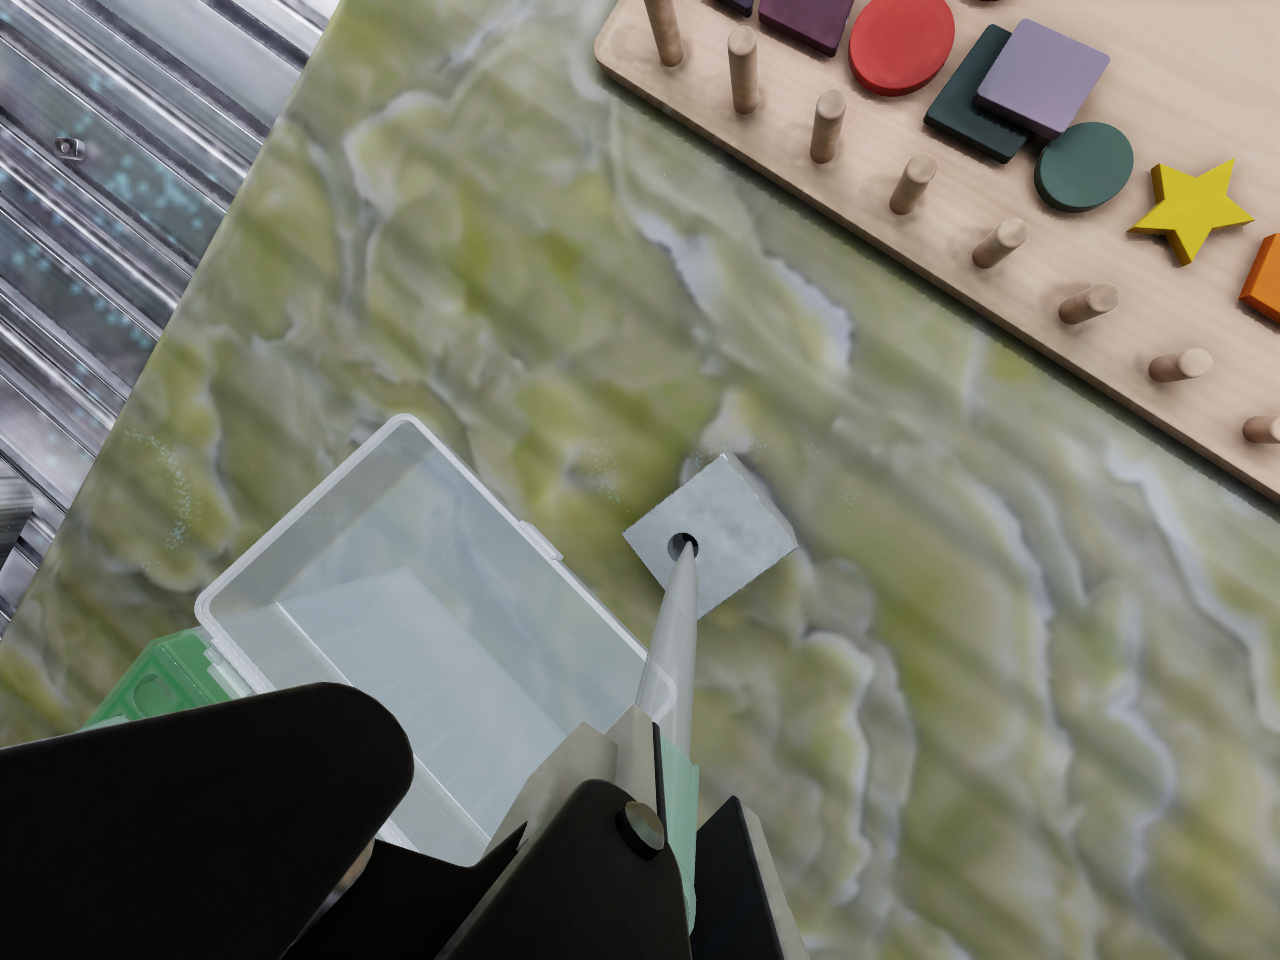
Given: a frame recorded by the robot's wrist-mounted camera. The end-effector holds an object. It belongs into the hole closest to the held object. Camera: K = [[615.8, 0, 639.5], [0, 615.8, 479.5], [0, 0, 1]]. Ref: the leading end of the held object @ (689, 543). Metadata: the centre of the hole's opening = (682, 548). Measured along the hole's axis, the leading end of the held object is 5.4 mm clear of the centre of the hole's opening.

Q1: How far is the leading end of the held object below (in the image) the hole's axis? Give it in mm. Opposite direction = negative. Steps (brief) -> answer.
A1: Leading end at (689, 543), hole at (682, 548)
Gap along the axis ≈ 5.4 mm
Pushed straight in, it lands at (691, 541)
Its miss has a component of 7.1 px toward the top of the picture
Scale that way ≈ 2.7 px/mm
Offset = 7.1 / 2.7 = 2.6 mm
Answer: -2.6
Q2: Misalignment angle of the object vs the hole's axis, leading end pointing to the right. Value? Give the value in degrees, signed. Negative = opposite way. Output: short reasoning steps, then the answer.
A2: Leading end at (689, 543)
50 mm back along its center line: (681, 595)
If it were straight, that would be at (666, 572)
The difference has a component of 14.4 px to the right
At about 3.56 px/mm, that's 14.4 / 3.56 = 4.0 mm
Its back end leans asin(4.0 / 50) = 5° that way, so its leading end points to the left
Answer: -5
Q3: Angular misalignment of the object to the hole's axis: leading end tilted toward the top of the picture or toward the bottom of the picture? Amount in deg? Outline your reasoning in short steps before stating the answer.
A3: Leading end at (689, 543)
50 mm back along its center line: (681, 595)
If it were straight, that would be at (666, 572)
The difference has a component of 22.9 px toward the bottom of the picture
At about 3.55 px/mm, that's 22.9 / 3.55 = 6.5 mm
Its back end leans asin(6.5 / 50) = 7° that way, so its leading end points toward the top of the picture
Answer: 7 degrees up
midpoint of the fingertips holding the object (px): (657, 806)
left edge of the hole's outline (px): (667, 547)
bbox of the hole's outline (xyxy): [667, 532, 698, 563]
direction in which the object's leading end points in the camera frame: [0.12, -0.19, 0.97]
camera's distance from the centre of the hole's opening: 22.8 cm
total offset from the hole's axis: 4.0 mm
